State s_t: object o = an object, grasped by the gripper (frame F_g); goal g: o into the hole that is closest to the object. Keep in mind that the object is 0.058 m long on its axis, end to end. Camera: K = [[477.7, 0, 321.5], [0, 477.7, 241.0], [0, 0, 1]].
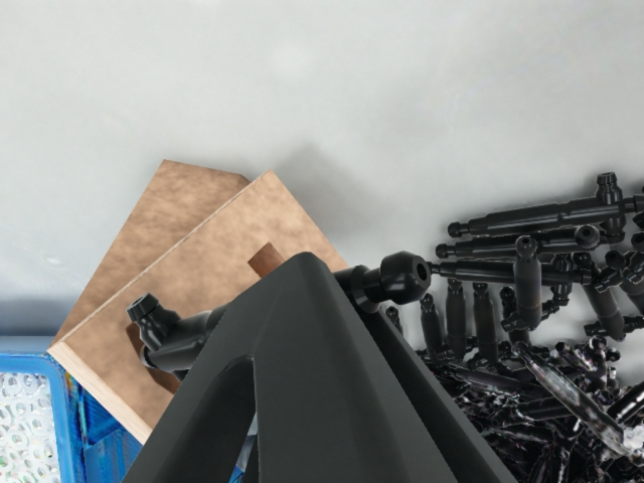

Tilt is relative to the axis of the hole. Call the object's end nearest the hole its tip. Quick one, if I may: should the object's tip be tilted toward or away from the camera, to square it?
Away

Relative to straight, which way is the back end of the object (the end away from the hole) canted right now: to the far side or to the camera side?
Far side

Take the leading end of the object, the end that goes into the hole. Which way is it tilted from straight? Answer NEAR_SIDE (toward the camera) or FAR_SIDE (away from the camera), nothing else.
NEAR_SIDE

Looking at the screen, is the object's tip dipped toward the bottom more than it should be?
Yes

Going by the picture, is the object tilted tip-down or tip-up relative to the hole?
tip-down

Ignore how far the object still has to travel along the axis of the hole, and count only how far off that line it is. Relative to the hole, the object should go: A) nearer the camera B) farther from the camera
B

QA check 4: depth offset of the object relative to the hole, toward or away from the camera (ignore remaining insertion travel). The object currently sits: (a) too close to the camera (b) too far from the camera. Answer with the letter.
a

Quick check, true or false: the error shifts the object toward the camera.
True
